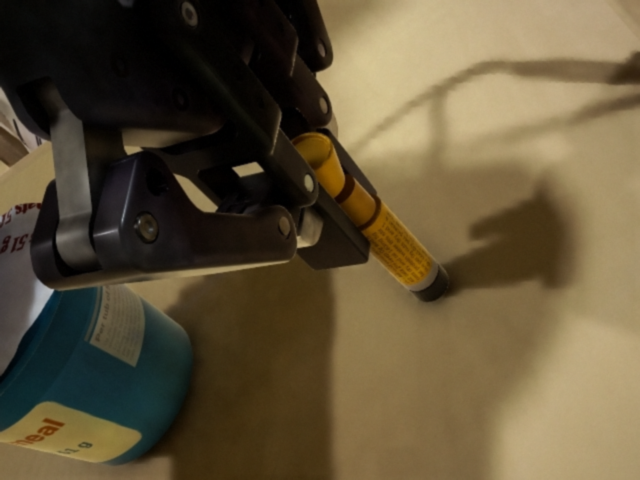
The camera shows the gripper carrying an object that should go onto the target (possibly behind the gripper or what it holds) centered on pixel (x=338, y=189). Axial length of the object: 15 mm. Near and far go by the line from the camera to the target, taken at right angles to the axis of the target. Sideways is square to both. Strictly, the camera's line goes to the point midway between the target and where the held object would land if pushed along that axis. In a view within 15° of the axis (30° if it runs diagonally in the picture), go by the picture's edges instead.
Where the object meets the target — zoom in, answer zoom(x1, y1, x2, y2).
zoom(250, 110, 380, 240)
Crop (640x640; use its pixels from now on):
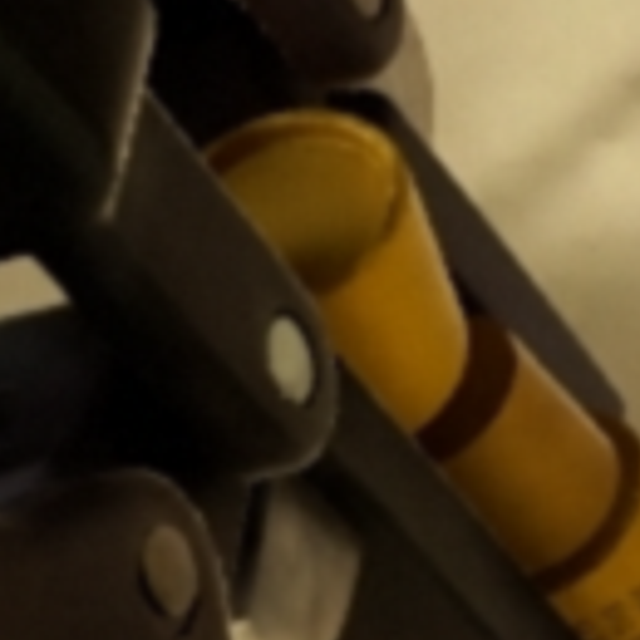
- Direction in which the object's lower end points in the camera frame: [0.26, 0.53, 0.80]
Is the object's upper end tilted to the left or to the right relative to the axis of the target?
Right
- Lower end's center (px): (349, 364)
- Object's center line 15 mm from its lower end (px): (282, 209)
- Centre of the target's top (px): (437, 392)
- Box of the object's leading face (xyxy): [231, 267, 468, 465]
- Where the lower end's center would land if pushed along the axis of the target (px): (391, 407)
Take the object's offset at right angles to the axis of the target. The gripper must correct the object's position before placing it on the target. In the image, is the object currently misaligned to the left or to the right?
To the left
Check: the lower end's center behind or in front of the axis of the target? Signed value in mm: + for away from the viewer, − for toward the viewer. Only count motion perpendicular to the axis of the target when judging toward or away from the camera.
2
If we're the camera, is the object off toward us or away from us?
away from us
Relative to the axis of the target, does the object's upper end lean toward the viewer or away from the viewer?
Toward
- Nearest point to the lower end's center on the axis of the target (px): (395, 348)
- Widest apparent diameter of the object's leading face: 247 px
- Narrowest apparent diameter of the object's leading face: 186 px
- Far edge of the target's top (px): (396, 350)
